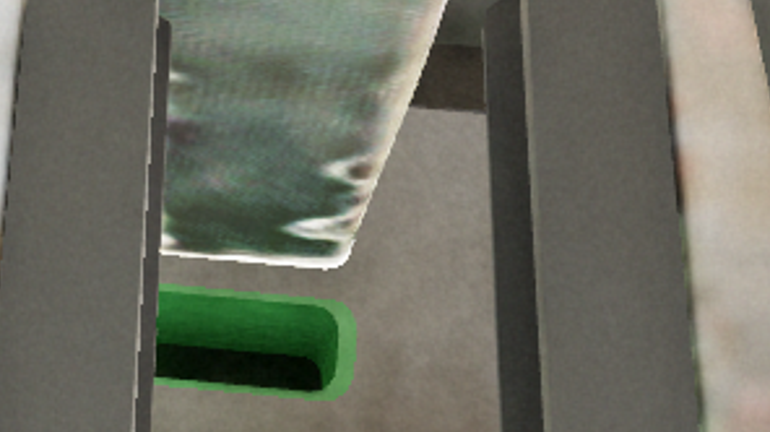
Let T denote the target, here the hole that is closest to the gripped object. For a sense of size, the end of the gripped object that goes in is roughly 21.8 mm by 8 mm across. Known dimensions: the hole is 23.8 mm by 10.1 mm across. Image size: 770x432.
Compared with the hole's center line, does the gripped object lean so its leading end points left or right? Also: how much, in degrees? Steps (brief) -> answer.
Leading end at (247, 229)
50 mm back along its center line: (267, 78)
If it were straight, that would be at (261, 77)
The difference has a component of 6.4 px right
At about 12.62 px/mm, that's 6.4 / 12.62 = 0.5 mm
Its rear end leans asin(0.5 / 50) = 1° that way, so its leading end points left
Answer: 1 degree left
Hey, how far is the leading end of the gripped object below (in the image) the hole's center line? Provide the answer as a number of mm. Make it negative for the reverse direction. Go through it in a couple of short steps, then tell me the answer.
Leading end at (247, 229), hole at (234, 341)
Gap along the axis ≈ 25.1 mm
Pushed straight in, it lands at (242, 281)
Its miss has a component of 59.3 px toward the top of the picture
Scale that way ≈ 8.54 px/mm
Offset = 59.3 / 8.54 = 6.9 mm
Answer: -6.9
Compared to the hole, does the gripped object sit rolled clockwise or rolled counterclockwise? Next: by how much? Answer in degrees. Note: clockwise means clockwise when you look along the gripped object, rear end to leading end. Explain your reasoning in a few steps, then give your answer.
Across its leading end, its midline runs from (146, 220) to (348, 238)
Matched to the hole, that would run from (146, 219) to (347, 239)
So it's rolled about 1° counterclockwise
Answer: 1 degree counterclockwise
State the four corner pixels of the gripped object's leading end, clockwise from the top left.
(150, 186), (350, 203), (345, 273), (143, 255)
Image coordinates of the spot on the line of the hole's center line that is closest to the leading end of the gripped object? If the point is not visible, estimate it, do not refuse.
(238, 295)
